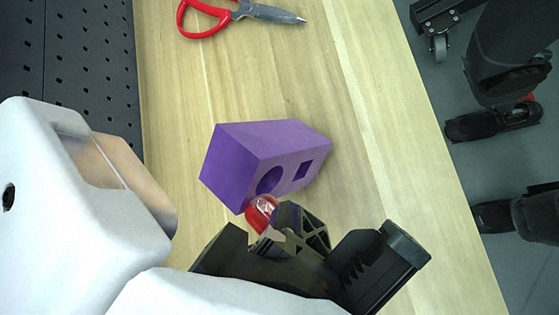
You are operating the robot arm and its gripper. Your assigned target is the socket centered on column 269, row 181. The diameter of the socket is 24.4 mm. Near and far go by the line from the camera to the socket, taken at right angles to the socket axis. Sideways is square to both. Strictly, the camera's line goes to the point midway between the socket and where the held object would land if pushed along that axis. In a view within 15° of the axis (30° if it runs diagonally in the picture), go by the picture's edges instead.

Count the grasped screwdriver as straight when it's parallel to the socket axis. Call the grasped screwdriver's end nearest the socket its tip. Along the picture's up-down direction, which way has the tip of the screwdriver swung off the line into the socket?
Upward
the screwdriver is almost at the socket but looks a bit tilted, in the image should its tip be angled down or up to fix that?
its tip should be angled down.
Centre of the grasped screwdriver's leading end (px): [254, 203]
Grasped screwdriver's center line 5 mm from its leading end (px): [260, 208]
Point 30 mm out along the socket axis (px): [305, 212]
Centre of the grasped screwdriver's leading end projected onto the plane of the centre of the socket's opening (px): [253, 202]
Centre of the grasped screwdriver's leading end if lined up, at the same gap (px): [270, 182]
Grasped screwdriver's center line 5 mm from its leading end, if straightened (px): [260, 208]
